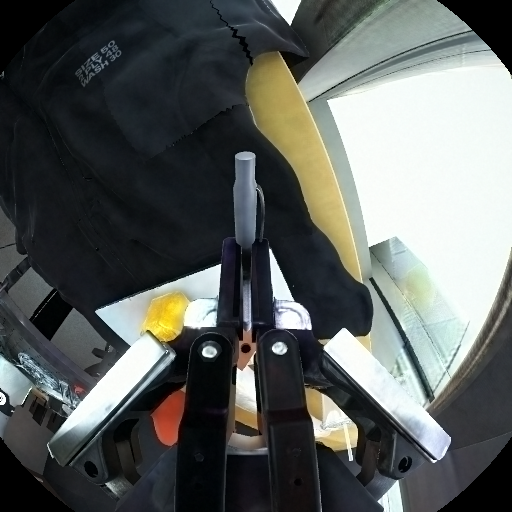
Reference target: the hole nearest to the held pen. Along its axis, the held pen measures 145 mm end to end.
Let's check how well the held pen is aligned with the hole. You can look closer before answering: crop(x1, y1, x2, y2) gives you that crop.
crop(190, 300, 290, 400)
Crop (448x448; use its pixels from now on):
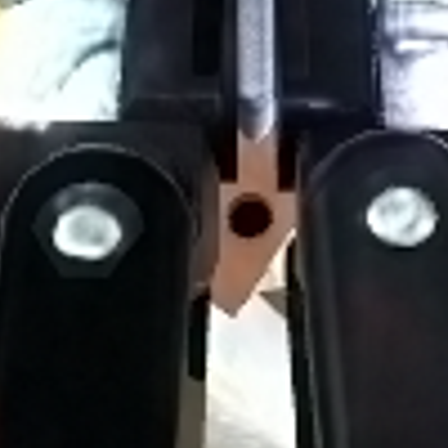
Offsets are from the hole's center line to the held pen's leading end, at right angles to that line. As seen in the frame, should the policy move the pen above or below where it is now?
Below
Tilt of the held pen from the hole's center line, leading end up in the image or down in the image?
Down
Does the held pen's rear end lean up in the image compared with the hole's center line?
Yes
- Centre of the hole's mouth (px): (249, 215)
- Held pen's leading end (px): (254, 137)
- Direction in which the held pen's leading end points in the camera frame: [-0.03, 0.62, 0.78]
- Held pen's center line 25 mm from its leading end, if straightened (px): (253, 113)
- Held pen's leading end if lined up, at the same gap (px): (248, 209)
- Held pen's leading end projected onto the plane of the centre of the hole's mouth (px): (255, 147)
